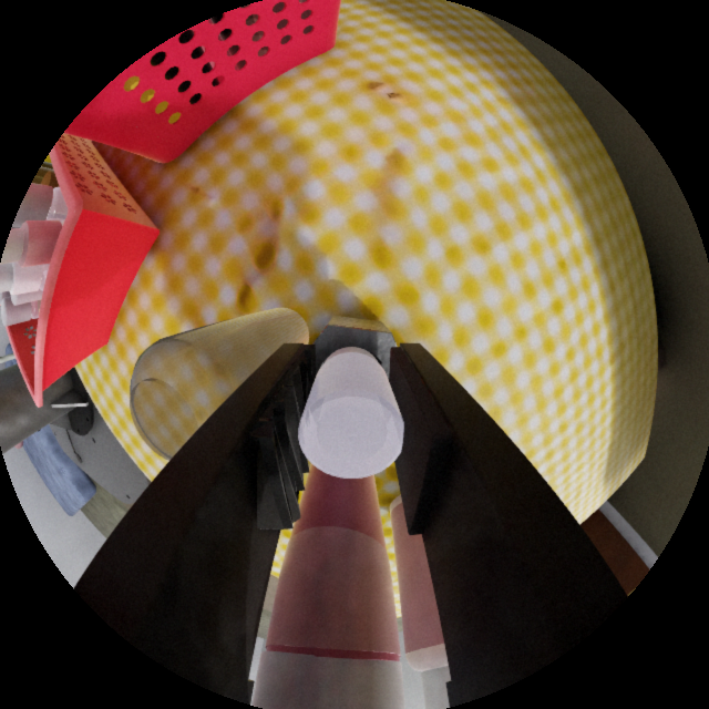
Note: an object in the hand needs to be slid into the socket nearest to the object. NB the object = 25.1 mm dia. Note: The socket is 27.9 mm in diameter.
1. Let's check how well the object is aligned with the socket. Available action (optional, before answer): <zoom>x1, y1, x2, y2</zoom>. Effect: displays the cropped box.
<zoom>270, 270, 480, 480</zoom>
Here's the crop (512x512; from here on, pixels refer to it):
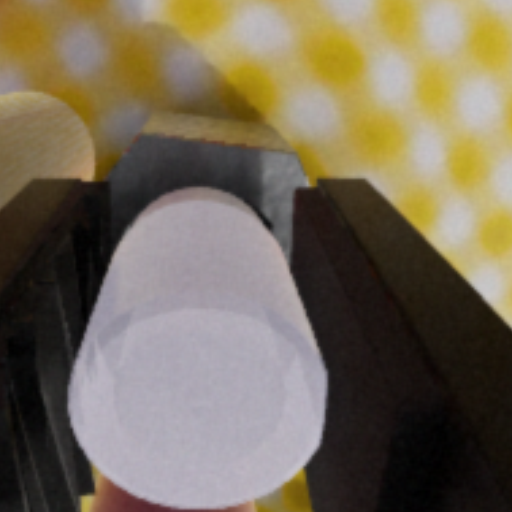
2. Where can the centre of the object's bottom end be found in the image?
[198, 259]
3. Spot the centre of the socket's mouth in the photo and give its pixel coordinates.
[200, 271]
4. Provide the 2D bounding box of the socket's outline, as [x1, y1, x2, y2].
[115, 188, 285, 347]
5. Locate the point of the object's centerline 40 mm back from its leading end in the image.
[199, 391]
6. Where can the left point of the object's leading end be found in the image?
[125, 258]
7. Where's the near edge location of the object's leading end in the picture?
[198, 187]
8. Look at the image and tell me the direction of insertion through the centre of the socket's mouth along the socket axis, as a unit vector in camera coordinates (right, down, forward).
[-0.01, -0.25, 0.97]
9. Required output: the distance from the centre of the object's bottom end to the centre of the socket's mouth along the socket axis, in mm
3 mm
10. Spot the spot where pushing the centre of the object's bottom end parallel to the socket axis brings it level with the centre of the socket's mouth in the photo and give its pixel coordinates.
[198, 253]
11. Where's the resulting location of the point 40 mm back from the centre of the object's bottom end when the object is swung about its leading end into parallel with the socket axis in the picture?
[197, 393]
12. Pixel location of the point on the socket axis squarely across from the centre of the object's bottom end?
[200, 278]
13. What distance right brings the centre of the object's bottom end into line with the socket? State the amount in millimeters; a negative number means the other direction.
0
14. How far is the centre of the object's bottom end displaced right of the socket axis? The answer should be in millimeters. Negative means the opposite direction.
0
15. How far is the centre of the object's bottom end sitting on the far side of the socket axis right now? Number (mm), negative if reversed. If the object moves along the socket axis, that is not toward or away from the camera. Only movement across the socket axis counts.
-3
